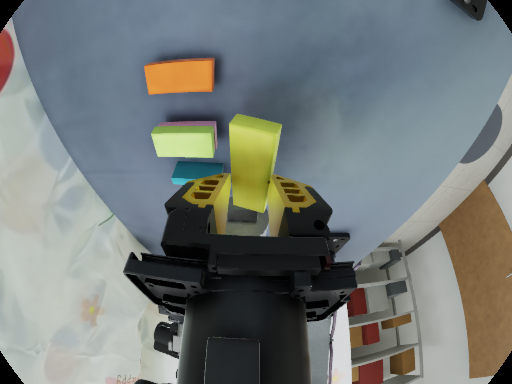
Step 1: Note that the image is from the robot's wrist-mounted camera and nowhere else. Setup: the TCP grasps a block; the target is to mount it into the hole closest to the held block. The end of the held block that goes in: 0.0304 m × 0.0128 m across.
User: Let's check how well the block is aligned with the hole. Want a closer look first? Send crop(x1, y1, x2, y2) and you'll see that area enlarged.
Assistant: crop(160, 80, 330, 250)
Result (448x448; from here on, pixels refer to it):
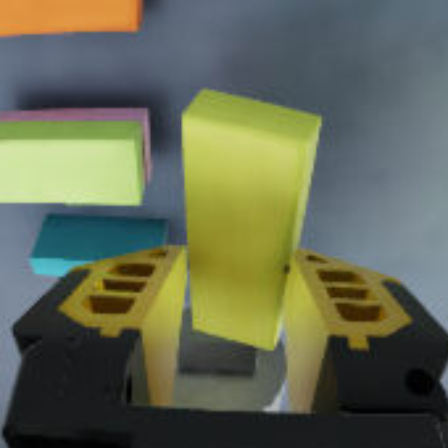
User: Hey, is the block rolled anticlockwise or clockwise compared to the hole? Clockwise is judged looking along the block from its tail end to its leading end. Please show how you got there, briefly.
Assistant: Across its leading end, its midline runs from [198, 315] to [278, 340]
Matched to the hole, that would run from [196, 325] to [280, 330]
So it's rolled about 16° clockwise
Final answer: clockwise
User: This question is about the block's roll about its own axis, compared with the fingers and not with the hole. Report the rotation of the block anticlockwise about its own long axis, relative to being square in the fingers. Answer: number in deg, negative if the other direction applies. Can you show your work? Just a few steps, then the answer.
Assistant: Across its leading end, its midline runs from [198, 315] to [278, 340]
Square in the fingers, that would run from [196, 326] to [280, 329]
So it's rolled about 17° clockwise
Final answer: -17
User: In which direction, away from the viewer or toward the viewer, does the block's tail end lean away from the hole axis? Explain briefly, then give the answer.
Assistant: Leading end at [238, 328]
50 mm back along its center line: [244, 236]
If it were straight, that would be at [246, 227]
The difference has a component of 8.8 px toward the viewer
At about 2.44 px/mm, that's 8.8 / 2.44 = 3.6 mm
Its tail end leans asin(3.6 / 50) = 4° that way, so its leading end points away from the viewer
Final answer: toward
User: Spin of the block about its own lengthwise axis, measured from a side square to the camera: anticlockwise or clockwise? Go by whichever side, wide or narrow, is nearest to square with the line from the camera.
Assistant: clockwise
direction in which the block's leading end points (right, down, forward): [-0.06, 0.57, 0.82]
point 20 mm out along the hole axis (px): [215, 330]
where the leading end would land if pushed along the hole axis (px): [235, 359]
